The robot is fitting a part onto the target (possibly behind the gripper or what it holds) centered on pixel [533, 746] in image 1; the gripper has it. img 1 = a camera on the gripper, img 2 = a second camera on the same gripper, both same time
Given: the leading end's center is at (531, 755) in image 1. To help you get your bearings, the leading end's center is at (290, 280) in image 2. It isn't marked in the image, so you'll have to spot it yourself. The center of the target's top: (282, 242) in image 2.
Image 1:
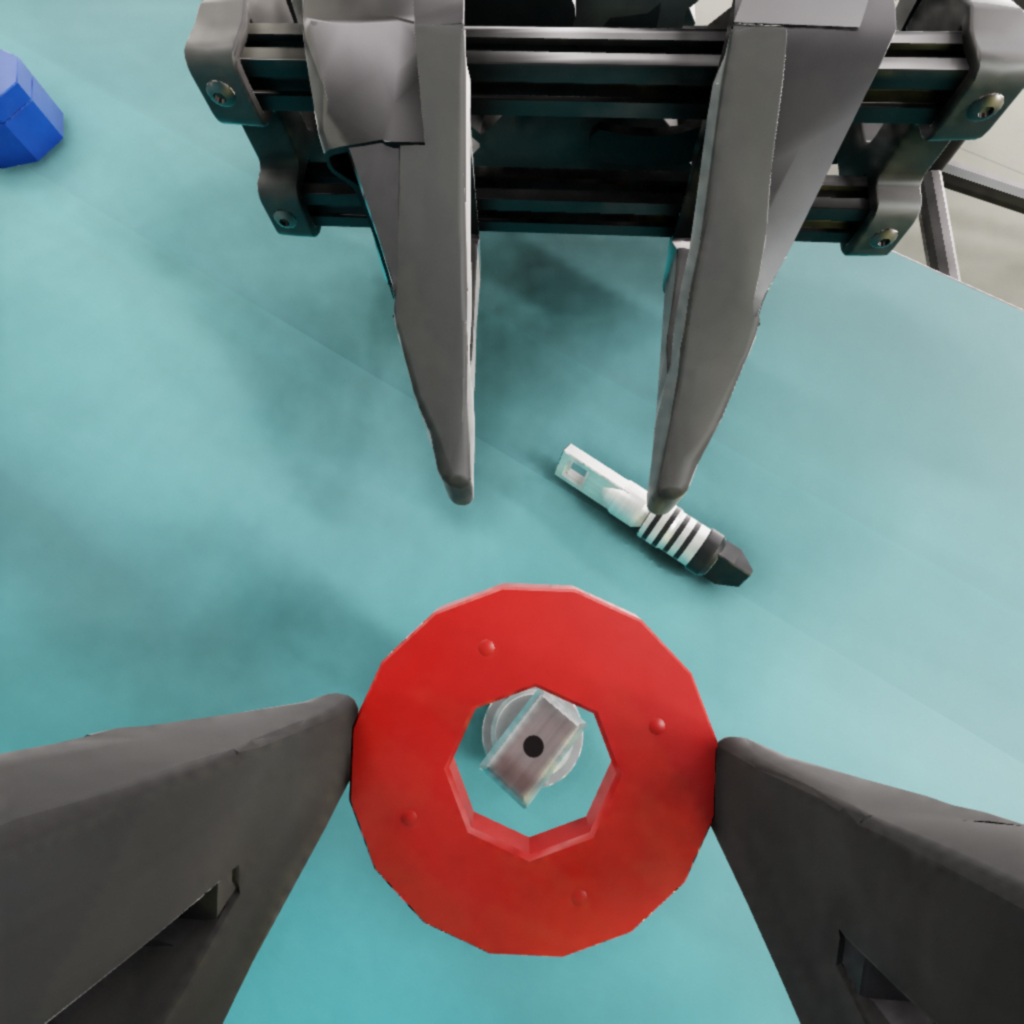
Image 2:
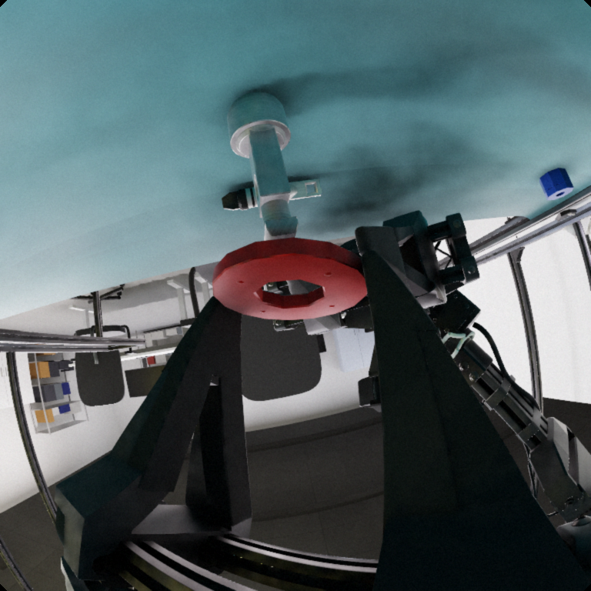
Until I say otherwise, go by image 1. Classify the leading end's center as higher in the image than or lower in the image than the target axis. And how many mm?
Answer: 0.2 mm lower
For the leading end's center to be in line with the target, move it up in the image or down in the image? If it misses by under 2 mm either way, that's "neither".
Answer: neither
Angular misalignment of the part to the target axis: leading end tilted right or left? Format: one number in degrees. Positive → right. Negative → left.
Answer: -1
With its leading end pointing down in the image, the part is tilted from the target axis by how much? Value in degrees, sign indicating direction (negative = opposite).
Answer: -18
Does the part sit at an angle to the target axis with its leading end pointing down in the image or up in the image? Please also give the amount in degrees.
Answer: 18° up
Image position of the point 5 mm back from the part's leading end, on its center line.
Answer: (532, 773)
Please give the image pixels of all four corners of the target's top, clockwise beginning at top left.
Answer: (542, 691), (583, 727), (524, 804), (483, 765)
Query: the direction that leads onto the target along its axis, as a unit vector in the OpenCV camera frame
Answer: [0.03, 0.32, 0.95]
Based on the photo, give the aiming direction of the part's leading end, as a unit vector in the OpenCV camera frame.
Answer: [0.01, 0.01, 1.00]
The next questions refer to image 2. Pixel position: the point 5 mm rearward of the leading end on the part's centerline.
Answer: (290, 296)
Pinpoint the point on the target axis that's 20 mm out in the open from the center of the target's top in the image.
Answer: (296, 308)
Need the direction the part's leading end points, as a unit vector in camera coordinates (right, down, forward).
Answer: [-0.02, -0.92, 0.39]
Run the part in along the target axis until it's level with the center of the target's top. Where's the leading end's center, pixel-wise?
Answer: (282, 242)
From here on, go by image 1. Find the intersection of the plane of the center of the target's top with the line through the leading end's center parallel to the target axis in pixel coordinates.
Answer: (531, 748)
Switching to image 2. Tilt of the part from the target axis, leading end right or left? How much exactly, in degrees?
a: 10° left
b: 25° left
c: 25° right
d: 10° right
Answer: d
